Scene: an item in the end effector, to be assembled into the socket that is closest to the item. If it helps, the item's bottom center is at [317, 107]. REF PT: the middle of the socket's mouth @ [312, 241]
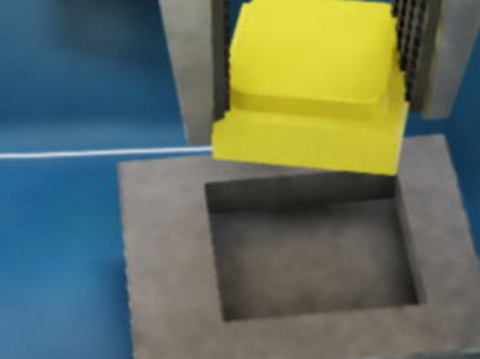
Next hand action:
Roll the item 16 degrees anticlockwise, as seen from its top. Then slide it straight in.
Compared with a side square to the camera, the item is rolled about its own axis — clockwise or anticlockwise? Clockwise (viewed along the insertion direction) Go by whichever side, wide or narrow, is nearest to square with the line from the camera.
clockwise
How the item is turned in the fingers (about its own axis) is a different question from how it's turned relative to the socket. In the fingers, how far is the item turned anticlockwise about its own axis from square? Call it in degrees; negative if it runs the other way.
-17
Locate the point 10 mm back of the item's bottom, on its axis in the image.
[316, 63]
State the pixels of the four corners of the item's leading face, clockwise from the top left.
[245, 43], [417, 57], [395, 176], [212, 159]
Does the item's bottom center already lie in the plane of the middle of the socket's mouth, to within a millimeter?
no
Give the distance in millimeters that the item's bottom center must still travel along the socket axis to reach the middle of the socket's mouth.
31 mm
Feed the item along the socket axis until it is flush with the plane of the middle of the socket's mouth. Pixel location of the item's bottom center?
[317, 235]
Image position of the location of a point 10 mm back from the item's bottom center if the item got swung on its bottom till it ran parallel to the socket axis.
[317, 63]
